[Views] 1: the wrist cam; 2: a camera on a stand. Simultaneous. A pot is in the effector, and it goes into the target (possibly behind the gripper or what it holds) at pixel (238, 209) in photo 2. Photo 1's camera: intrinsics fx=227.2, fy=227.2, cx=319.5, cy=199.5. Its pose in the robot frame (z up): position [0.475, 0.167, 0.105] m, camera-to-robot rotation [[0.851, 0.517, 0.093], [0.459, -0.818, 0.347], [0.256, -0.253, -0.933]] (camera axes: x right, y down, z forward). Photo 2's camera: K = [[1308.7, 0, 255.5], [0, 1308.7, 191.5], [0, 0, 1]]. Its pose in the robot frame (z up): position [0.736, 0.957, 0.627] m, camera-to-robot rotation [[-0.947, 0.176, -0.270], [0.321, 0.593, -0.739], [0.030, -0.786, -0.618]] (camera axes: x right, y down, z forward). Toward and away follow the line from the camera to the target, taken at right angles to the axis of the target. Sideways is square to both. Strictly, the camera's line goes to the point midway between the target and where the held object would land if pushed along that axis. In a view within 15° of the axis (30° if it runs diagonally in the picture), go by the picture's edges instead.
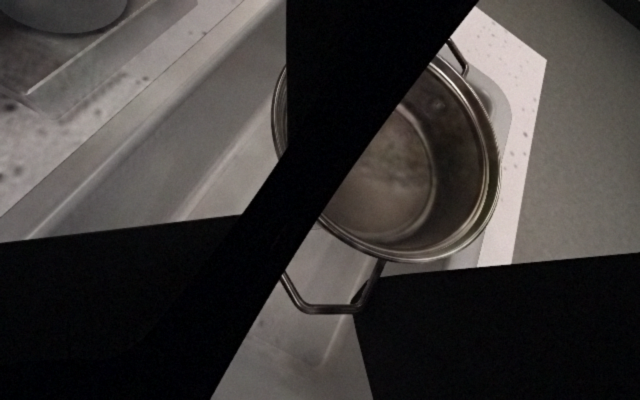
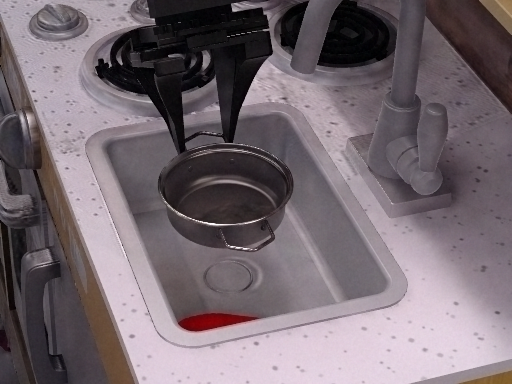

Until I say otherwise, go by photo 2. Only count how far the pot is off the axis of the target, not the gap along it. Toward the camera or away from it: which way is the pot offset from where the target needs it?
Toward
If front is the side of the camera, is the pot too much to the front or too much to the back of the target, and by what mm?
Too much to the front, 11.6 mm.
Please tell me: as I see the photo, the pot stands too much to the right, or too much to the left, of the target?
Too much to the left
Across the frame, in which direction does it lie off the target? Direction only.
left
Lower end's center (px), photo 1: [366, 161]
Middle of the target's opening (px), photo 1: [336, 163]
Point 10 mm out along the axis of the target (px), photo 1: [342, 154]
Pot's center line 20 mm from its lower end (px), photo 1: [387, 143]
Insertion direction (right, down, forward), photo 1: [-0.26, 0.25, 0.93]
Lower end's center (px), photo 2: [226, 214]
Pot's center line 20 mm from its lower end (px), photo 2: [225, 193]
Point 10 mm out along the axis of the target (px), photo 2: [239, 199]
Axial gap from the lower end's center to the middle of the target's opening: 4.3 mm
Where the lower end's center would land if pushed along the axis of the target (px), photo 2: [225, 218]
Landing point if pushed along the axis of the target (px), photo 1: [362, 164]
